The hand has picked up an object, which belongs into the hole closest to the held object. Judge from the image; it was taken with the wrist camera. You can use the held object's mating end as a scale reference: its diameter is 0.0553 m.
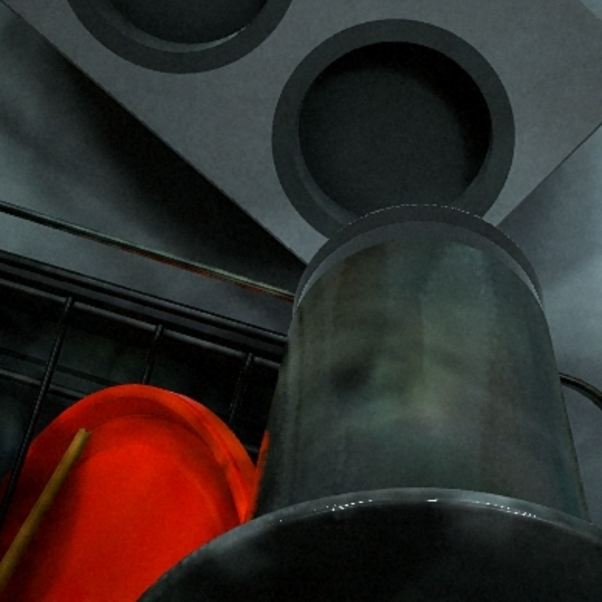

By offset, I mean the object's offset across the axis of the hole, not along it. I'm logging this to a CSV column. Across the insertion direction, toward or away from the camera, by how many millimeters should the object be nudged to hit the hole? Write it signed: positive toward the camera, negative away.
20.4
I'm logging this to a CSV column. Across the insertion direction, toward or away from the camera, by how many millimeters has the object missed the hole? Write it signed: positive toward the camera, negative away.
-20.4
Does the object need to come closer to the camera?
Yes.
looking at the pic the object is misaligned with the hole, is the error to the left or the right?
to the right
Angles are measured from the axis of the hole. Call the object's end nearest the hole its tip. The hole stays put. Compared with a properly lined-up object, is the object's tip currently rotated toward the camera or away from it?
The tip is rotated 4.2° toward the camera.
